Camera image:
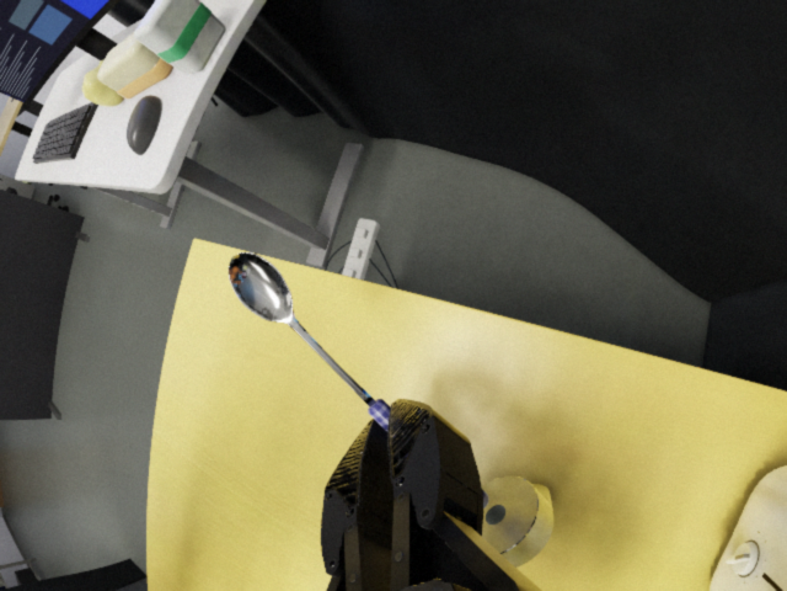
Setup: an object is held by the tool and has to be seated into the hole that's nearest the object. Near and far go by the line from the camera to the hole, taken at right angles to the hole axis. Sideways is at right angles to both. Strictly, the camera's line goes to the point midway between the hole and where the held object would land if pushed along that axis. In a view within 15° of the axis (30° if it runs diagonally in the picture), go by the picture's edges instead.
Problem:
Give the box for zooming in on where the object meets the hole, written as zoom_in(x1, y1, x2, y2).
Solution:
zoom_in(410, 460, 540, 590)
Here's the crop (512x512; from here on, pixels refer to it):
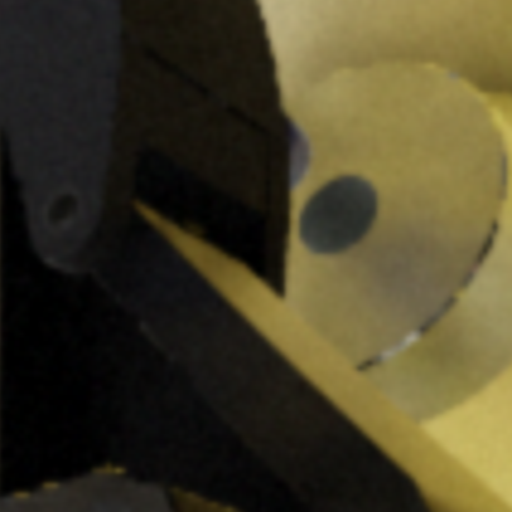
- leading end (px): [291, 177]
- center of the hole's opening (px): [337, 214]
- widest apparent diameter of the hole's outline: 92 px
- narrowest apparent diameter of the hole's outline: 66 px
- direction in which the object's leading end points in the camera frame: [0.68, 0.73, 0.09]
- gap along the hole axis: 8 mm
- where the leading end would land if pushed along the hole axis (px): [316, 198]
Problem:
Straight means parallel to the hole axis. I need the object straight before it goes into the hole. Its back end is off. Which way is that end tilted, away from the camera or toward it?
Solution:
Away from the camera.
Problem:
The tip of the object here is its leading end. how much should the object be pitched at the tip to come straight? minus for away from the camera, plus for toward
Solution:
-9.2°
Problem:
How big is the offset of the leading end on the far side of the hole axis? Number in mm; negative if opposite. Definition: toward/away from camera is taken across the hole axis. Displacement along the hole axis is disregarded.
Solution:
6
